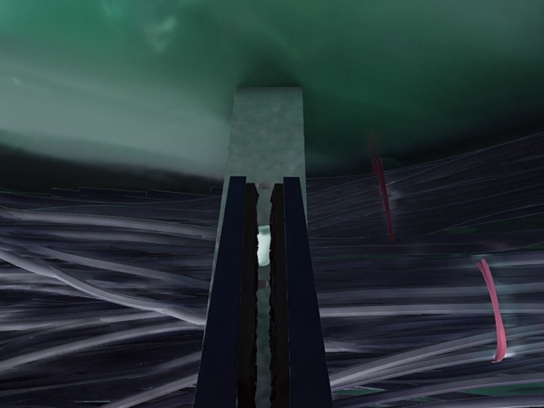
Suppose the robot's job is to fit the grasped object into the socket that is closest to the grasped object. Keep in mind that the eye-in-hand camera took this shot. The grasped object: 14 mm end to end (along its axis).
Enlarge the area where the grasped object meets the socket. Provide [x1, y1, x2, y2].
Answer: [210, 200, 310, 300]
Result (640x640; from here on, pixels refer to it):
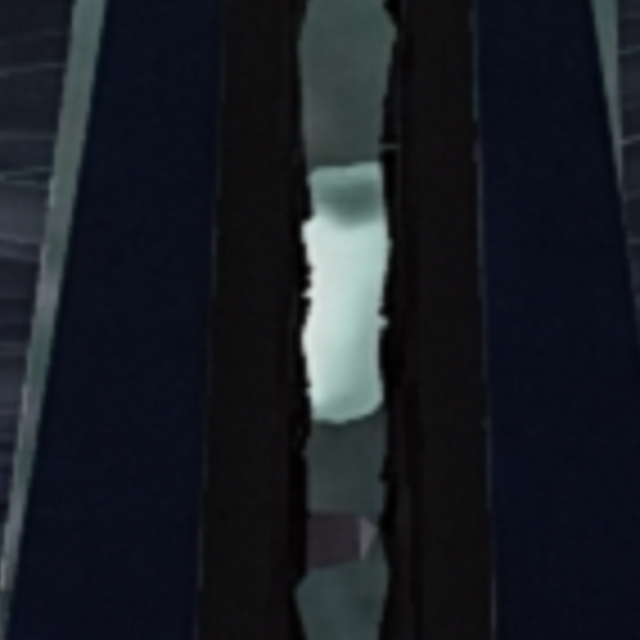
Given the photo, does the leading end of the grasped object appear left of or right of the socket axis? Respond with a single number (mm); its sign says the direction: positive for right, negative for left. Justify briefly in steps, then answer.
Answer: Leading end at (337, 421), socket at (317, 540)
Gap along the axis ≈ 7.8 mm
Pushed straight in, it lands at (344, 543)
Its miss has a component of 26.7 px right
Scale that way ≈ 23.68 px/mm
Offset = 26.7 / 23.68 = 1.1 mm
Final answer: 1.1
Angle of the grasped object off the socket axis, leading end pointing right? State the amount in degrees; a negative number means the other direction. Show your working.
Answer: Leading end at (337, 421)
10 mm back along its center line: (344, 252)
If it were straight, that would be at (327, 252)
The difference has a component of 16.0 px right
At about 25.79 px/mm, that's 16.0 / 25.79 = 0.6 mm
Its rear end leans asin(0.6 / 10) = 3° that way, so its leading end points left
Final answer: -3
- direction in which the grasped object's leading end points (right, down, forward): [-0.04, 0.73, 0.68]
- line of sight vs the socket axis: 39°
